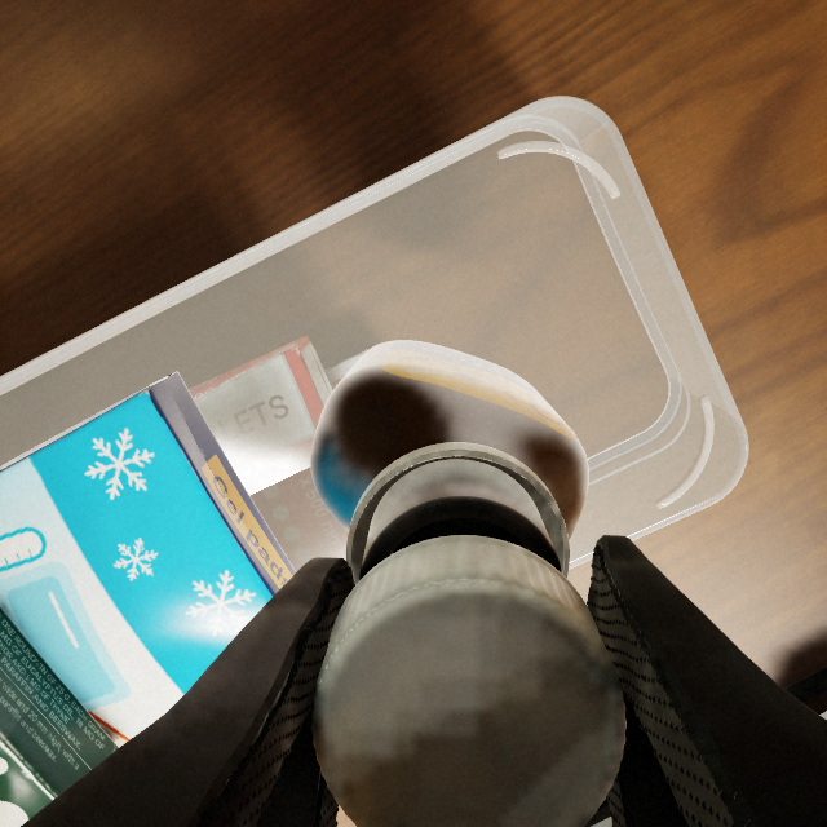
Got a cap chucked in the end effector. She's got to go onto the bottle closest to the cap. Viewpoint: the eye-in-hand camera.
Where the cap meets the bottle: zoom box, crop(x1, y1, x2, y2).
crop(280, 397, 710, 827)
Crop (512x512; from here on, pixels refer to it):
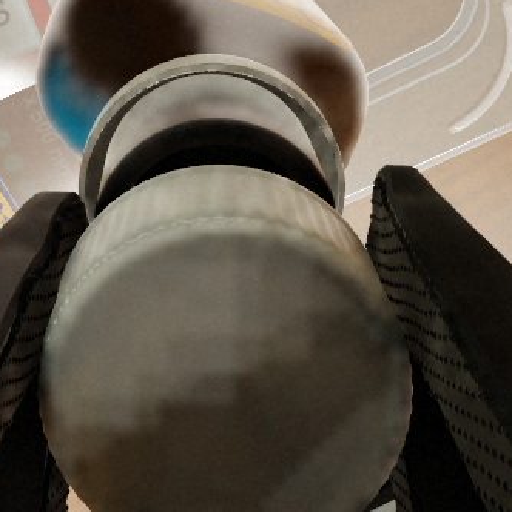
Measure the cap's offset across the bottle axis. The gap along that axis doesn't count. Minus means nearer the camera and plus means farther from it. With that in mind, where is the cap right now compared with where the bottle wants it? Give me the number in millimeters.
+5.2 mm
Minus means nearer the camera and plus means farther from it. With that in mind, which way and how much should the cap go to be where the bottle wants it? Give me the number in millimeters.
-5.2 mm
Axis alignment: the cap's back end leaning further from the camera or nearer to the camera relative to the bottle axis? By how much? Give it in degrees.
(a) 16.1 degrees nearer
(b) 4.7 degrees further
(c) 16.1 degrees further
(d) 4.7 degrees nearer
d
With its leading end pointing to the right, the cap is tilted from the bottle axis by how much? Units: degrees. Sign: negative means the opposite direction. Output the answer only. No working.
0.3
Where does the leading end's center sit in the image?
x=219, y=323
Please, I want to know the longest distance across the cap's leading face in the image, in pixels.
329 px
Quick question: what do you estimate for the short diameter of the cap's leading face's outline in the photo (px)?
311 px
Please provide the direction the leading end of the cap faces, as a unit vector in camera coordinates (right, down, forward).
[0.03, -0.12, 0.99]
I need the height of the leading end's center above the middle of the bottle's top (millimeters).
7.2 mm
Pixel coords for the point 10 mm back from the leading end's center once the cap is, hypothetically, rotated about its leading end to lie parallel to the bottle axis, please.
x=224, y=384
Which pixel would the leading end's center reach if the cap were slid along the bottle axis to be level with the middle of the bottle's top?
x=216, y=287
